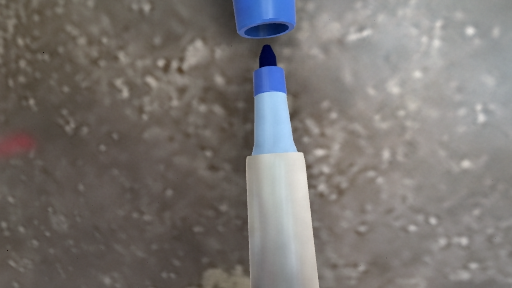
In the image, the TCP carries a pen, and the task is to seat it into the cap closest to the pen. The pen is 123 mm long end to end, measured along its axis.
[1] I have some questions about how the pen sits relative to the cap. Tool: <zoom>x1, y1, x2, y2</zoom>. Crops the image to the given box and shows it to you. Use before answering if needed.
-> <zoom>180, 0, 330, 150</zoom>
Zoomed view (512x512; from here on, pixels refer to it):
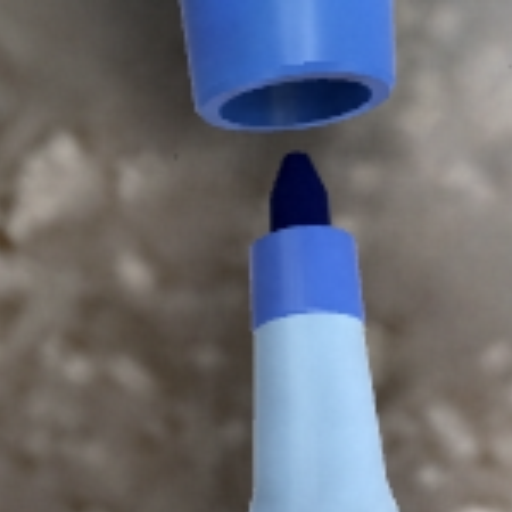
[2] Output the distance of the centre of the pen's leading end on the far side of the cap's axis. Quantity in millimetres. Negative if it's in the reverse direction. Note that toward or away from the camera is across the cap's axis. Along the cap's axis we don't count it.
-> -1.8
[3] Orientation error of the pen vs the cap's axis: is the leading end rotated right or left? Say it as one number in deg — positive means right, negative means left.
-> 1
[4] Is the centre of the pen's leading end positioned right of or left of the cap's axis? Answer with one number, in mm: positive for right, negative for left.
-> -0.3
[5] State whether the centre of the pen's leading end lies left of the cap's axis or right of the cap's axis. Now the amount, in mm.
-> Left, 0.3 mm
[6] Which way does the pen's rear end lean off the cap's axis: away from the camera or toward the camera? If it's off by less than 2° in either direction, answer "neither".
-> Toward
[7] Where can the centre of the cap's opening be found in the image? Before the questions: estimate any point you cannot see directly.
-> [295, 104]
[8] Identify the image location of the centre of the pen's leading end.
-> [295, 154]
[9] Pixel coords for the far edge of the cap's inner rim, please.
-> [296, 124]
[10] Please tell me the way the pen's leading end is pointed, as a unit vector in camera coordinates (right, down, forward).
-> [-0.07, -0.99, 0.11]
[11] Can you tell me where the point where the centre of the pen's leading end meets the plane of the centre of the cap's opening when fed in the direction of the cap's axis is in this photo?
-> [290, 98]
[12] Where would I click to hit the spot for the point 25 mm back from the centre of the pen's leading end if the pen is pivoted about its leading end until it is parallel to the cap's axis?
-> [324, 491]
